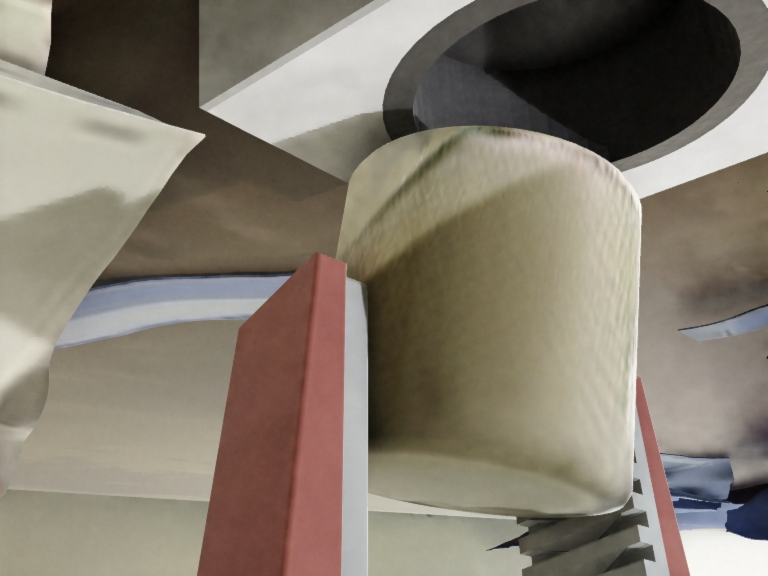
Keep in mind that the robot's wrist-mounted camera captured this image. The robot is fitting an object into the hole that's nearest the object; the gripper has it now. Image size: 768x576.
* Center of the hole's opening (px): x=572, y=96
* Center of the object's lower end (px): x=491, y=201
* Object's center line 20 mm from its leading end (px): x=476, y=344
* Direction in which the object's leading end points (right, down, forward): [0.14, -0.92, 0.37]
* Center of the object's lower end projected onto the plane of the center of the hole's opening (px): x=485, y=156

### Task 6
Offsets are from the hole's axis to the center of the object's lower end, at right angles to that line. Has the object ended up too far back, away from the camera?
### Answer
Yes

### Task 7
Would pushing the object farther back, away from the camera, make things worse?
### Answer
Yes

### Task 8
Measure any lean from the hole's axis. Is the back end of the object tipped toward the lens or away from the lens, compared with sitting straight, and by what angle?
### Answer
Toward the lens, 4°

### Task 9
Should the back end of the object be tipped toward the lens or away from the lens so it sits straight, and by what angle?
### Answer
Away from the lens, 4°

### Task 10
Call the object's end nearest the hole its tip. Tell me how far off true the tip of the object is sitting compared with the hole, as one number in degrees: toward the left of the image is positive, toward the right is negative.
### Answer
-12°

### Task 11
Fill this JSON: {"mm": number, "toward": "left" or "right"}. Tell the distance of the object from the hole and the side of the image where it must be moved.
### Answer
{"mm": 11.9, "toward": "right"}
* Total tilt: 13 deg
